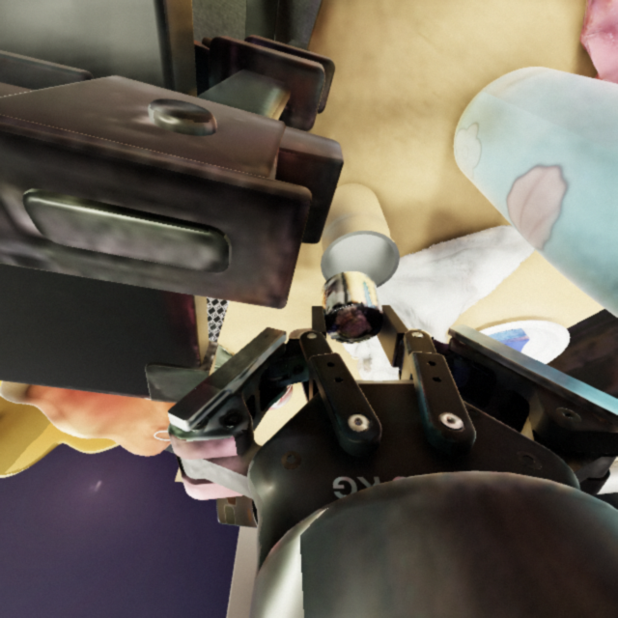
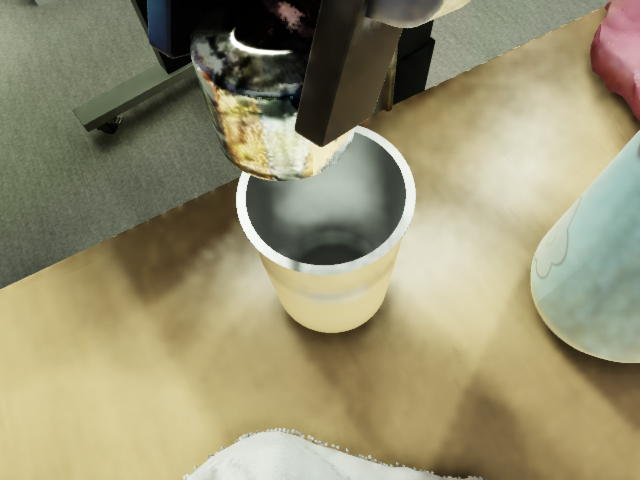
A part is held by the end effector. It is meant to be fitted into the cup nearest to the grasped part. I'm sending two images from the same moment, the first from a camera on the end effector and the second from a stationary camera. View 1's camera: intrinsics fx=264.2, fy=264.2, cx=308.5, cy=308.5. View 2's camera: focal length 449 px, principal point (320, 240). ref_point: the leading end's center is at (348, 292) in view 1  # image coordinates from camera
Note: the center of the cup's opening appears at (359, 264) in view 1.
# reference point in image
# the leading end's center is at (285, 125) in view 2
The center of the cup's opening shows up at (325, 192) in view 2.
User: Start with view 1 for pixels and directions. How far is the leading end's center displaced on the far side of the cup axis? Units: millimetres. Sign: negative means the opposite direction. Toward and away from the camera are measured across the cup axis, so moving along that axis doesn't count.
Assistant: 0.1
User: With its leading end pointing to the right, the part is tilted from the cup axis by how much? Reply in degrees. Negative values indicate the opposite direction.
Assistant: -1
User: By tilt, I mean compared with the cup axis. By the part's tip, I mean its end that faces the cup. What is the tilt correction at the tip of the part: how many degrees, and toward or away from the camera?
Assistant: 3° toward the camera
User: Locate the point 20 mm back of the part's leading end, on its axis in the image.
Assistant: (351, 313)
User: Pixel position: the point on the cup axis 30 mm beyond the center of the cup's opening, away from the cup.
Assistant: (364, 292)
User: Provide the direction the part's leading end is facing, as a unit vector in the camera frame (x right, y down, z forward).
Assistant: [0.01, -0.70, 0.71]
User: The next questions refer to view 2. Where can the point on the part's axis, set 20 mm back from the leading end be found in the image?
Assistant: (279, 66)
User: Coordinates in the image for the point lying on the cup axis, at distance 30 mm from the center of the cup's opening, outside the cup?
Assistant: (320, 131)
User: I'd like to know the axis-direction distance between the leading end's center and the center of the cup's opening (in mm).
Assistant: 27.7
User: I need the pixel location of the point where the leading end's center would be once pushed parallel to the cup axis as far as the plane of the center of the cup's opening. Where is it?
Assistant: (296, 181)
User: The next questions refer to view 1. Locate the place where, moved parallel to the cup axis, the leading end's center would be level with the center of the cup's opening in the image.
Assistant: (345, 267)
